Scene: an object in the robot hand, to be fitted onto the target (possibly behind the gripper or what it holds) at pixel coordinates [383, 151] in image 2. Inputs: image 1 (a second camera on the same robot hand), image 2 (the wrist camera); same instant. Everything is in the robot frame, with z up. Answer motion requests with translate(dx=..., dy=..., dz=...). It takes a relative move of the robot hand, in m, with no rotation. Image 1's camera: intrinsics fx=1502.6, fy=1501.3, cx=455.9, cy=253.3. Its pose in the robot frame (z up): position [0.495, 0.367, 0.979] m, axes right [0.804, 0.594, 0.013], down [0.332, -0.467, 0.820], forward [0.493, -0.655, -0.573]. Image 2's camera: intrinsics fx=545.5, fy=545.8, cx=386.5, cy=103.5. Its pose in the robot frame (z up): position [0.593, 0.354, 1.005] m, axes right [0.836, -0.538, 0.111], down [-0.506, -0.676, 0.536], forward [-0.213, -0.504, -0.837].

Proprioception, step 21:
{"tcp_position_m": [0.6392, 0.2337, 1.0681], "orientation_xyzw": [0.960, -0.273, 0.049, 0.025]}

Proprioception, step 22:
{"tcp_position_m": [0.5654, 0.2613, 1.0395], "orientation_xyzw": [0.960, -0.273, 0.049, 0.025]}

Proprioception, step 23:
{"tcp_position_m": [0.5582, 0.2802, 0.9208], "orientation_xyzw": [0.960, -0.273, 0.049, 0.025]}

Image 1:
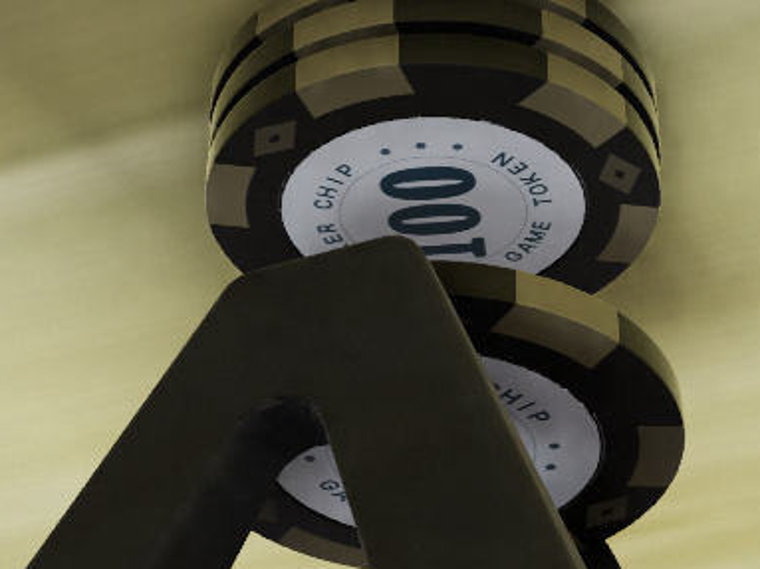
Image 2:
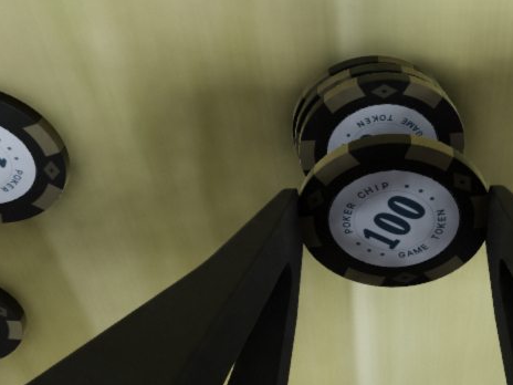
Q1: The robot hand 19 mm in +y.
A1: translate(dx=0.0000, dy=0.0190, dz=0.0000)

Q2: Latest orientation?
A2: [0.960, -0.273, 0.049, 0.025]

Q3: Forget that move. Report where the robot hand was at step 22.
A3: [0.5654, 0.2613, 1.0395]
